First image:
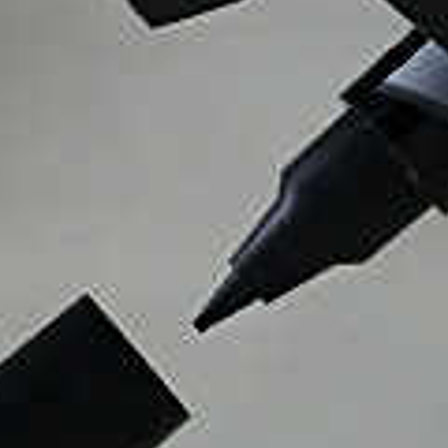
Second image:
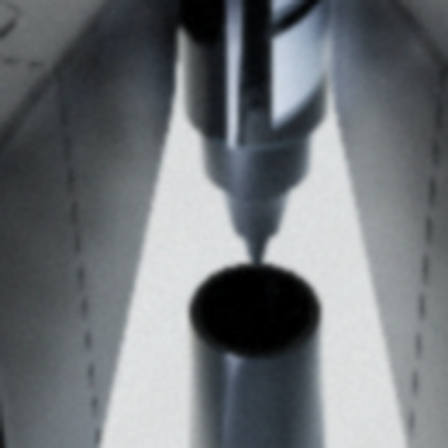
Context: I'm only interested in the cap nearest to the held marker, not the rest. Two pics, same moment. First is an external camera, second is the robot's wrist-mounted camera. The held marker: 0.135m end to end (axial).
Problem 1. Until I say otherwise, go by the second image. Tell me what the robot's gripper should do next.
It's lined up and straight, so push it straight in.
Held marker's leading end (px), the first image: [196, 328]
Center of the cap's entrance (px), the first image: [139, 354]
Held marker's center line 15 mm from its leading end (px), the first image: [322, 216]
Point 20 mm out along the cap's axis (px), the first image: [310, 208]
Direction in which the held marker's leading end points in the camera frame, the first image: [-0.75, 0.66, 0.06]
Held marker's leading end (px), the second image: [256, 263]
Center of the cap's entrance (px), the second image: [254, 309]
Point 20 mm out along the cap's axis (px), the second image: [252, 171]
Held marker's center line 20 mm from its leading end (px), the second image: [256, 123]
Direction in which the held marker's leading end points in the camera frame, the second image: [0.06, 0.74, 0.67]
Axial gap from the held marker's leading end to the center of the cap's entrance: 5 mm
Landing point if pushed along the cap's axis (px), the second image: [257, 298]
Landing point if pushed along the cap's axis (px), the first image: [150, 367]
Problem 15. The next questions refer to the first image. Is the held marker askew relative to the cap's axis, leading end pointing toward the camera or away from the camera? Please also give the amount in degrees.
1 degree away
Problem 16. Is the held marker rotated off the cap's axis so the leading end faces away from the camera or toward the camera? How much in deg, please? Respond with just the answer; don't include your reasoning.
1 degree away
